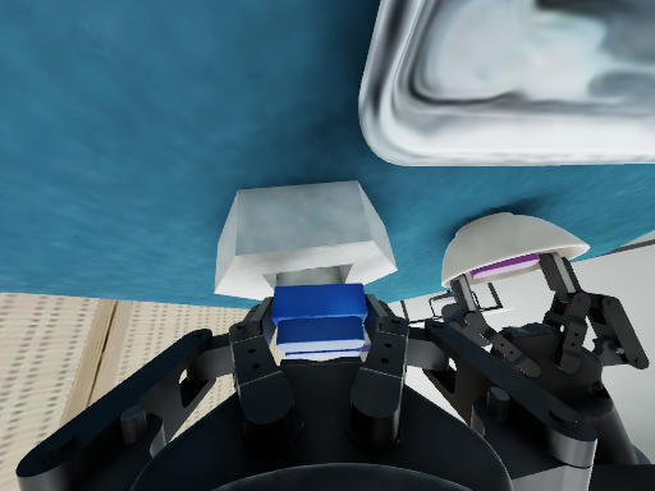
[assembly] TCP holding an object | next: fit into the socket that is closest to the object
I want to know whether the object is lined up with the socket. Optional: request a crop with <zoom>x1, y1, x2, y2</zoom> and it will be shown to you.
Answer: <zoom>200, 210, 410, 420</zoom>
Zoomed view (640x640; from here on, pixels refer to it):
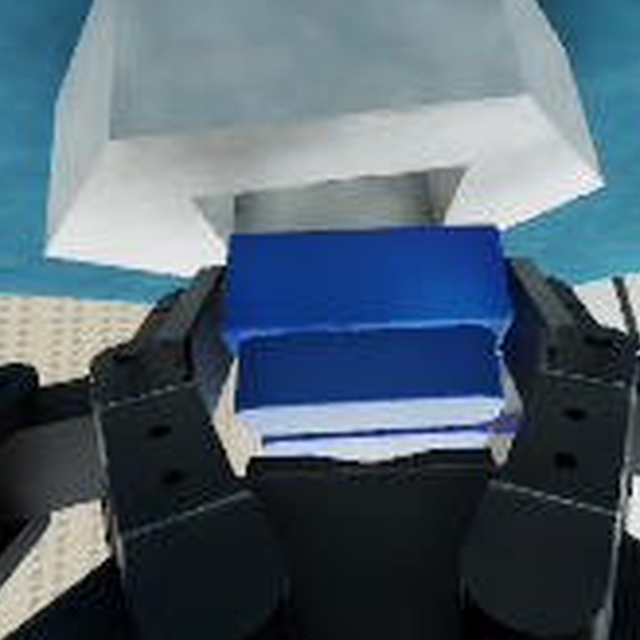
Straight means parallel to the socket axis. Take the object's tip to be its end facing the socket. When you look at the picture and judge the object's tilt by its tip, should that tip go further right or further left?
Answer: The tip should go further left.
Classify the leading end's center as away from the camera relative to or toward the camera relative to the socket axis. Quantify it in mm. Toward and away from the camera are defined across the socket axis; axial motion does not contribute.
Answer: Unclear from this view: probably between 2.0 mm toward and 14.0 mm away. I'd look again from closer, or from another side.
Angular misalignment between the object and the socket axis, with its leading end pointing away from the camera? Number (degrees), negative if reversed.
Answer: +12
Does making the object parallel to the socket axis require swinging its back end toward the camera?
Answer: no
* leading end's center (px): (367, 280)
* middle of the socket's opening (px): (336, 219)
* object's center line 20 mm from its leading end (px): (369, 358)
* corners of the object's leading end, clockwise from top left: (228, 231), (498, 220), (470, 316), (268, 325)
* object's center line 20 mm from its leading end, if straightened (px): (377, 361)
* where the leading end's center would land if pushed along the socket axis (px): (359, 217)
